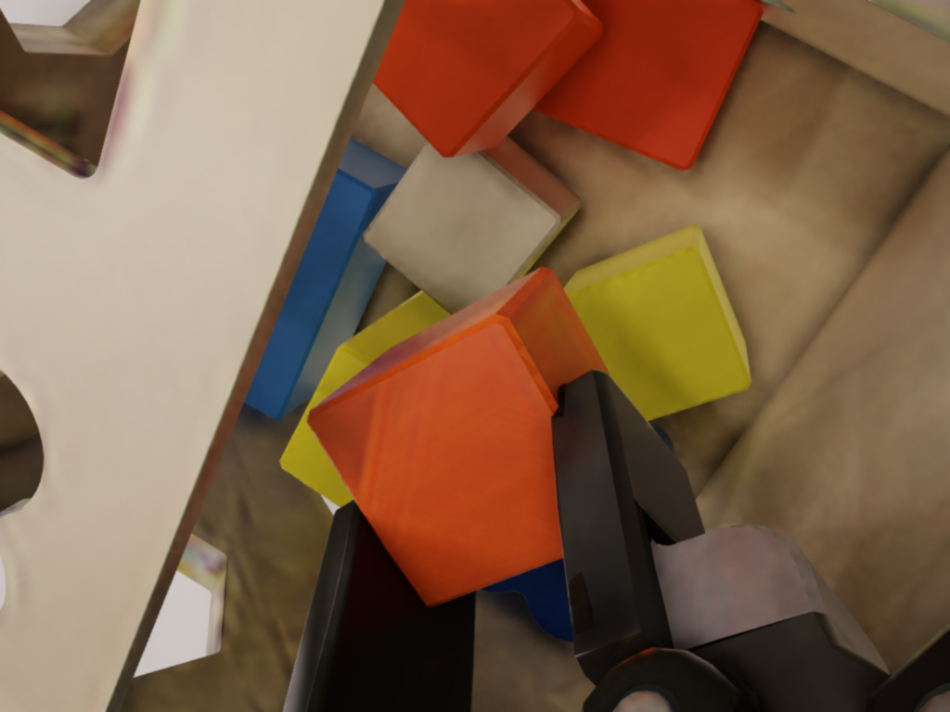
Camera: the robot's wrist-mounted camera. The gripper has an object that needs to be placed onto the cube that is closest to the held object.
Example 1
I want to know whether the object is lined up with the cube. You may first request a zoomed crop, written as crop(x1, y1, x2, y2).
crop(260, 50, 830, 620)
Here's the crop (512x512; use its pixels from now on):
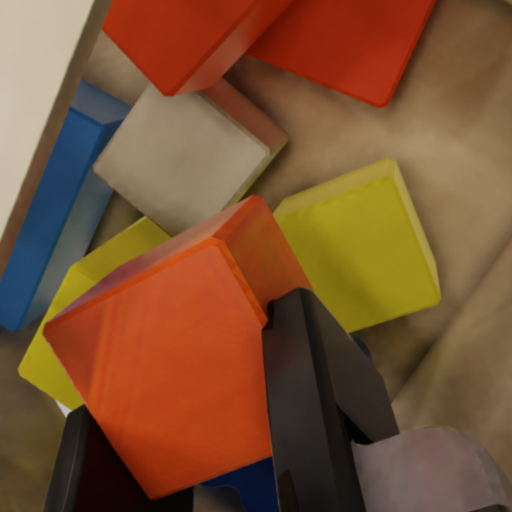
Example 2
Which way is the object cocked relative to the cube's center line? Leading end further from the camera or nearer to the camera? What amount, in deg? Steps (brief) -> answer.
If it were straight, the object would be seen about 24° from end-on
It's seen about 23° from end-on
Its tail end leans 24 - 23 = 1° nearer to the camera, so its leading end points further from the camera
So: further, 1 degree
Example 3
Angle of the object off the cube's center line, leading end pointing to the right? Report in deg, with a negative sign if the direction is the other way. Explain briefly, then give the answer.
Leading end at (226, 307)
20 mm back along its center line: (194, 355)
If it were straight, that would be at (194, 356)
The difference has a component of 0.1 px to the right
At about 7.26 px/mm, that's 0.1 / 7.26 = 0.0 mm
Its tail end leans asin(0.0 / 20) = 0° that way
So: 0
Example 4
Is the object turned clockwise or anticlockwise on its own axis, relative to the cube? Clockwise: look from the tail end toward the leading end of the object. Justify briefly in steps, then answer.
Across its leading end, its midline runs from (183, 231) to (268, 380)
Matched to the cube, that would run from (191, 227) to (261, 383)
So it's rolled about 6° anticlockwise
So: anticlockwise
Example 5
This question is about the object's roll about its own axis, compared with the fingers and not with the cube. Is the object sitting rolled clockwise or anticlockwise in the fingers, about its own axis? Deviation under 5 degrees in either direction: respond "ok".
ok
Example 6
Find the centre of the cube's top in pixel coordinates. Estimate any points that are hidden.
(350, 264)
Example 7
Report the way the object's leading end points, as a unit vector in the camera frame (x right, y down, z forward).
[0.26, -0.29, 0.92]
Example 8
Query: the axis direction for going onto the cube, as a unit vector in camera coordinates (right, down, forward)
[0.27, -0.30, 0.92]
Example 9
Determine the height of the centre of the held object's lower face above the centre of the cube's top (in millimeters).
39.6 mm
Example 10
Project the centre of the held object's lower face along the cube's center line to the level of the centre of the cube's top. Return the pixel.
(268, 244)
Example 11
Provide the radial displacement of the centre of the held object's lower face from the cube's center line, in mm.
17.5 mm
